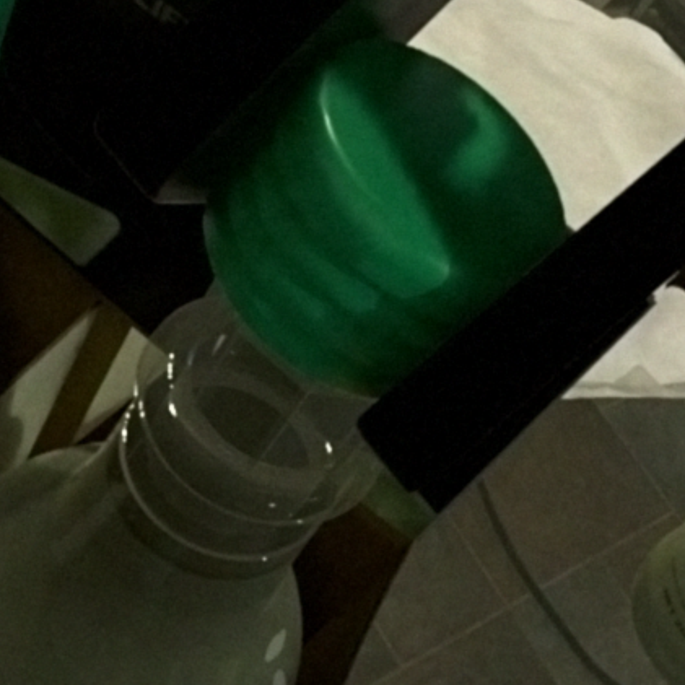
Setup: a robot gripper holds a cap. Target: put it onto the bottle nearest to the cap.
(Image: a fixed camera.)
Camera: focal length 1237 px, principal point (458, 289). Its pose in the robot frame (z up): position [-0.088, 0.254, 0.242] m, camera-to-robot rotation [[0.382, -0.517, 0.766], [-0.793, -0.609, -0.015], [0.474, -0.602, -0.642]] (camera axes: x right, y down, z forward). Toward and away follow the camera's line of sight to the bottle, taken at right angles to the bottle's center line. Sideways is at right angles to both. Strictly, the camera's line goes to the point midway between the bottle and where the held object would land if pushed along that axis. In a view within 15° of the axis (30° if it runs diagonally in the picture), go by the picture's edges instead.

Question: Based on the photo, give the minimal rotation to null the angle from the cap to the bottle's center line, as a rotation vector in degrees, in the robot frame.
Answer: [-6, -3, 0]

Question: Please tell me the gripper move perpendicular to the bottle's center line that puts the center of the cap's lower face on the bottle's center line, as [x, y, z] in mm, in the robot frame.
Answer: [0.8, -1.5, 0.0]

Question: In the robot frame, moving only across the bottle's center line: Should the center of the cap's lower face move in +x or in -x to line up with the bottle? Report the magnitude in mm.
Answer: 0.8 mm +x

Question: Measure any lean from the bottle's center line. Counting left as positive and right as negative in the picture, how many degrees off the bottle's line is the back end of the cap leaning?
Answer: -6.7°

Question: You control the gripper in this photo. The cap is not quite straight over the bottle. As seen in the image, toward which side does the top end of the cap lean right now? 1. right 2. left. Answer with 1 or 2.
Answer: 1

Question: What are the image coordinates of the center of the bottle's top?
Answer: (334, 308)

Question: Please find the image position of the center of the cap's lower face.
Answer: (335, 274)

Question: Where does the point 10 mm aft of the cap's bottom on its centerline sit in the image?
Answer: (399, 205)

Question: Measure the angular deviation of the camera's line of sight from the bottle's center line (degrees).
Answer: 45.9

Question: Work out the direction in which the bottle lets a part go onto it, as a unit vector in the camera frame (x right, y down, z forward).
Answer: [-0.47, 0.60, 0.64]

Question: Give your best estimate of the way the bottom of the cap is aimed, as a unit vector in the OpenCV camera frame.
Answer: [-0.58, 0.56, 0.60]

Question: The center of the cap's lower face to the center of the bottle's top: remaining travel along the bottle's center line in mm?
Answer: 4.1 mm
